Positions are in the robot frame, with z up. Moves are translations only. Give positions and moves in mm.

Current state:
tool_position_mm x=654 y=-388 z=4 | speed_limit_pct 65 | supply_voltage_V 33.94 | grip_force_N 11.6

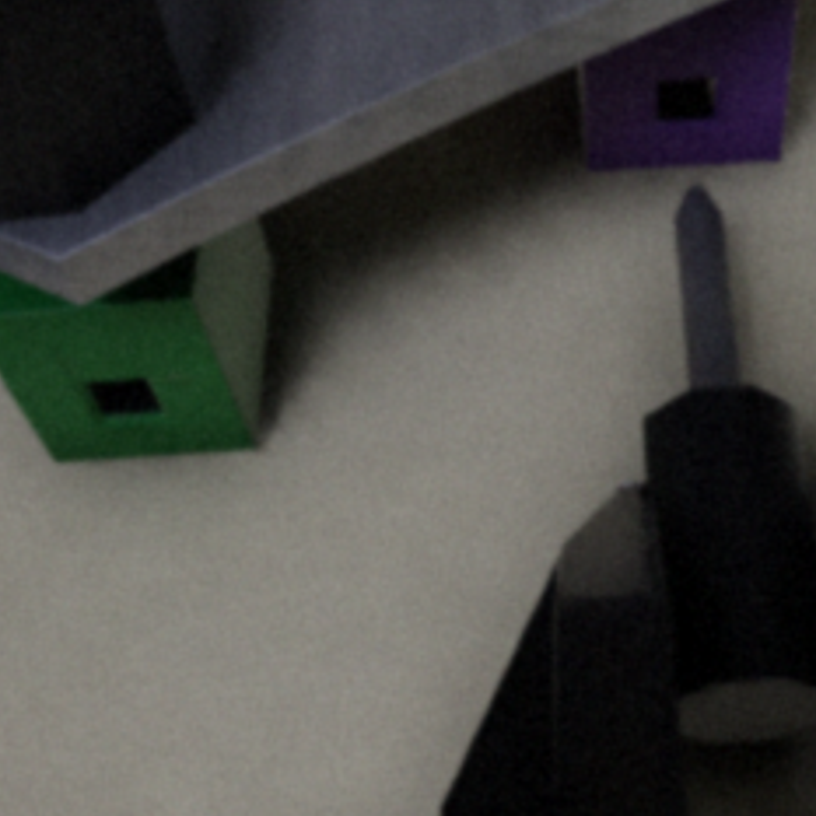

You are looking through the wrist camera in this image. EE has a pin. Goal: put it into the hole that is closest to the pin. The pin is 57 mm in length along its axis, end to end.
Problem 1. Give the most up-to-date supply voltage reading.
33.94 V
